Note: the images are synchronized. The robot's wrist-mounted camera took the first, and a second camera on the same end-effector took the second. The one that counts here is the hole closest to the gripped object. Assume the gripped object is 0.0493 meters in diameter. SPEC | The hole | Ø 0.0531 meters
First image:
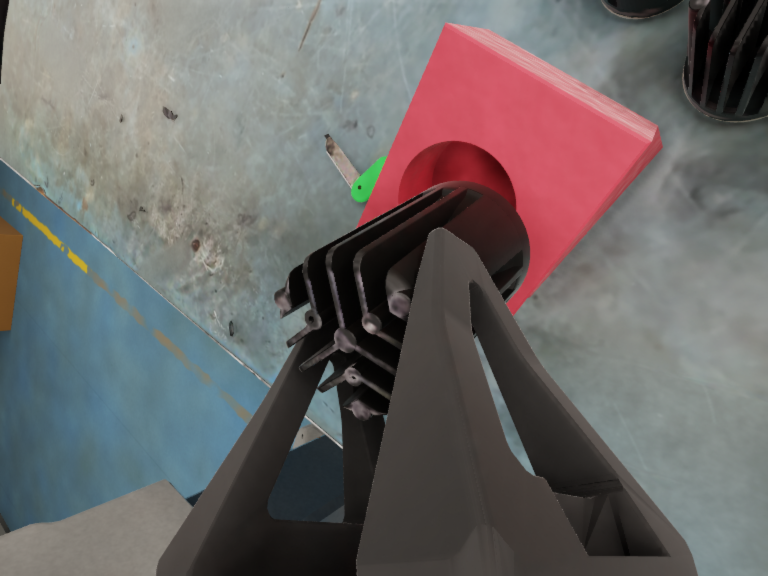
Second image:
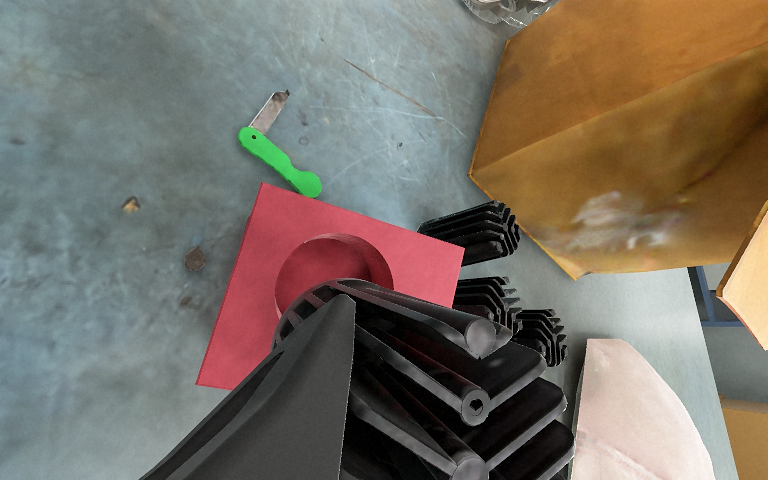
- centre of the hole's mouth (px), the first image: (453, 206)
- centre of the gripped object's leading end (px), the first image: (461, 249)
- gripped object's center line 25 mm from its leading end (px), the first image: (432, 271)
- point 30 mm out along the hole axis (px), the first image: (422, 225)
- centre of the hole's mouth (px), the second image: (337, 292)
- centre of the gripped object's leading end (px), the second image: (344, 348)
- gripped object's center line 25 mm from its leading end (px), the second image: (364, 370)
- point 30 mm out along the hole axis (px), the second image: (353, 299)
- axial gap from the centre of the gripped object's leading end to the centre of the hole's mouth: 30.7 mm
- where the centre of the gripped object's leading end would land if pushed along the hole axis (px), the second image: (330, 331)
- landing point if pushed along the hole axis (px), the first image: (488, 226)
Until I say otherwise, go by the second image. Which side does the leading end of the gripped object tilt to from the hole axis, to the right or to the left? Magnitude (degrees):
2° left
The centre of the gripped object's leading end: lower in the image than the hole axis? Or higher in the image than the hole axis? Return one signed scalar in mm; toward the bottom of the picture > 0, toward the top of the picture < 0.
16.8
